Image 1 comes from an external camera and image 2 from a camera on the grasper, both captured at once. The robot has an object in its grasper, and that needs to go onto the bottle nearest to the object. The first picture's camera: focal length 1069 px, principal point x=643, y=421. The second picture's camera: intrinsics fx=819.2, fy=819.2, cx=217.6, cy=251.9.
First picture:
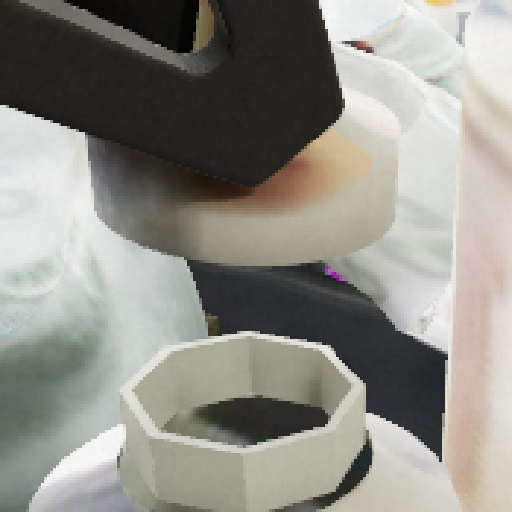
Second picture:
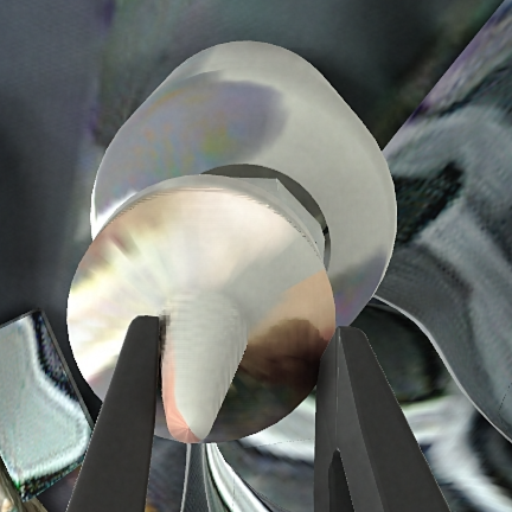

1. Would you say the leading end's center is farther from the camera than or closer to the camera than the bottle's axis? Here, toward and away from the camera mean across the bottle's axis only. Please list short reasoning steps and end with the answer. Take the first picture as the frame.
The first picture: leading end at x=251, y=208, bottle at x=245, y=387
The second picture: leading end at x=204, y=292, bottle at x=241, y=269
Let g be the gap along the axis, d the offset away from the first picture's camera, and s the offset to the right in the first picture
s ≈ 2.1 mm
In the first picture it looks 23.4 mm out along the axis: 0.85 g + 0.53 d = 23.4
In the second picture it looks -5.6 mm across the axis (right is positive): -0.93 d + 0.36 s = -5.6
Solving: g = 23.3 mm, d = 6.8 mm
Answer: Farther

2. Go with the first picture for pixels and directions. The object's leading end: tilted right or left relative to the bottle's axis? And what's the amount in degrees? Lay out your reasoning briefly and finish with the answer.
Leading end at x=251, y=208
10 mm back along its center line: x=248, y=134
If it were straight, that would be at x=246, y=134
The difference has a component of 1.8 px right
At about 8.41 px/mm, that's 1.8 / 8.41 = 0.2 mm
Its tail end leans asin(0.2 / 10) = 1° that way, so its leading end points left
Answer: 1° left
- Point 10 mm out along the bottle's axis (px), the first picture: x=241, y=323
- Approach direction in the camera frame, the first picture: [-0.15, 0.83, 0.54]
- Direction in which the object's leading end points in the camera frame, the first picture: [-0.17, 0.83, 0.54]
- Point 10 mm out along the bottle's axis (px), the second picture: x=241, y=289
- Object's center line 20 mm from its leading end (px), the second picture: x=198, y=344
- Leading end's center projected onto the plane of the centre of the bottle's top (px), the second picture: x=210, y=246
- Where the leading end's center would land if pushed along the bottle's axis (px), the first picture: x=259, y=360
